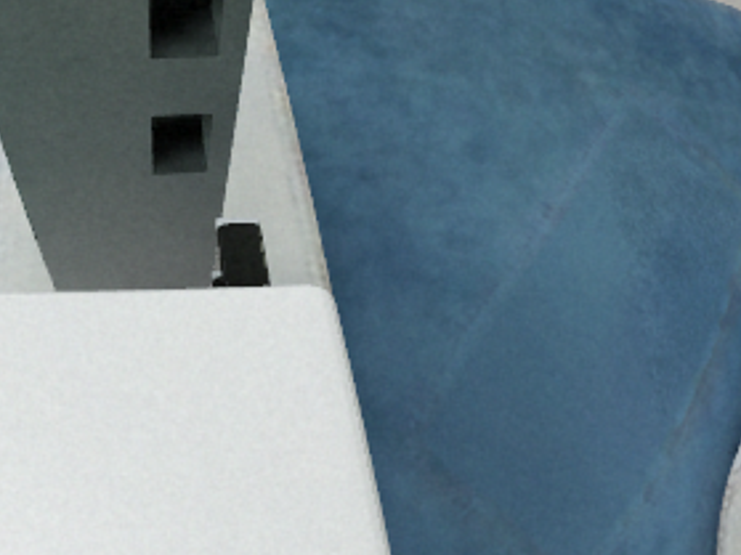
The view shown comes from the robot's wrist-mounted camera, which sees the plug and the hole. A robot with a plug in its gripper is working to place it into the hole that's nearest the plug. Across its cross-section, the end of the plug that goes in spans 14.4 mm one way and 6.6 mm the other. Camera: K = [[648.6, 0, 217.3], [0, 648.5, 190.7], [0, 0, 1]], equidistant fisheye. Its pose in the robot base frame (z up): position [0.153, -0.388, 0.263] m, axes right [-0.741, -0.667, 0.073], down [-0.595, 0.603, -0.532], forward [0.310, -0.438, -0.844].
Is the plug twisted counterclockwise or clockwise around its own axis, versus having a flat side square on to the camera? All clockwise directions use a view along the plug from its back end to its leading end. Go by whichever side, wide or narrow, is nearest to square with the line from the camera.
Clockwise
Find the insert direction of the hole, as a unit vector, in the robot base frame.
[0.74, -0.67, 0.00]
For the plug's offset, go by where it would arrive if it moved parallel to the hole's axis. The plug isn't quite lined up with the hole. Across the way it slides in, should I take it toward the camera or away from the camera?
away
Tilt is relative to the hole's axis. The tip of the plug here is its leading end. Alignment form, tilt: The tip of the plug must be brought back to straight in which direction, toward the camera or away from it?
The tip must be brought back 13° toward the camera.
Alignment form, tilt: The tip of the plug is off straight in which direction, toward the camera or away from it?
The tip is off straight by 13° away from the camera.
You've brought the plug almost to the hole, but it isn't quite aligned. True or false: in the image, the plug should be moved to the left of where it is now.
True
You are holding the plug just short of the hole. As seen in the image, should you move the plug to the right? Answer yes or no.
No
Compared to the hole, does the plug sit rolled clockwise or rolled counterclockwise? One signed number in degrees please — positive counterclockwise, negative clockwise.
-1
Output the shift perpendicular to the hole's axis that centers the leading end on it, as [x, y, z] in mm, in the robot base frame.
[4.1, 4.6, -8.7]
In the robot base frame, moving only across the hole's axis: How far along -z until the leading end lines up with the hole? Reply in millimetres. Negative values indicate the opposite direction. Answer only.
8.7
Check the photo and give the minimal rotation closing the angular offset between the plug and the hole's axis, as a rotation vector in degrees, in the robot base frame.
[-9, -10, 2]
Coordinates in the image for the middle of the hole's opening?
[181, 146]
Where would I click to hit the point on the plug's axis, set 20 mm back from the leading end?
[248, 357]
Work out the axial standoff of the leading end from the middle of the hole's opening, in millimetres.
26.1
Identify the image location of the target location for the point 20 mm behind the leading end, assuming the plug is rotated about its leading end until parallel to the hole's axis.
[249, 369]
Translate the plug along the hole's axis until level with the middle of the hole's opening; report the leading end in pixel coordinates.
[216, 116]
